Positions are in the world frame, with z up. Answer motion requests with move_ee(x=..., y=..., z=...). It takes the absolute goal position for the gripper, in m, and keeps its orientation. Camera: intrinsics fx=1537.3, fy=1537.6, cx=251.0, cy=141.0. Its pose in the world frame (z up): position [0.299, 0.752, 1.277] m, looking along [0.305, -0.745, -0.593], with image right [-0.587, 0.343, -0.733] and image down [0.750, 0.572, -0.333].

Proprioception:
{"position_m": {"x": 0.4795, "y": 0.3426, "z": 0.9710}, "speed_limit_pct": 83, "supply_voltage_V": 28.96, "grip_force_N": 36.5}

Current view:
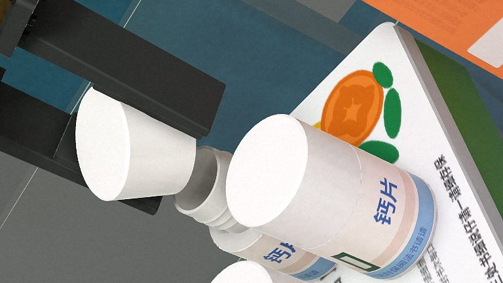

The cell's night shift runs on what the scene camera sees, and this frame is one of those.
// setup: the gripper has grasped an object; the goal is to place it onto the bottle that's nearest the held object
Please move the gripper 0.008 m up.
move_ee(x=0.4795, y=0.3426, z=0.9790)
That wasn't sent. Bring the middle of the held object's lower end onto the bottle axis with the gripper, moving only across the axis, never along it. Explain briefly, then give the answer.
Now at {"x": 0.4795, "y": 0.3426, "z": 0.9710}
Move by {"x": 0.0092, "y": 0.0035, "z": 0.0000}
x: 0.4795 + 0.0092 = 0.4887
y: 0.3426 + 0.0035 = 0.3461
z: 0.9710 + 0.0000 = 0.9710
Answer: move_ee(x=0.4887, y=0.3461, z=0.9710)
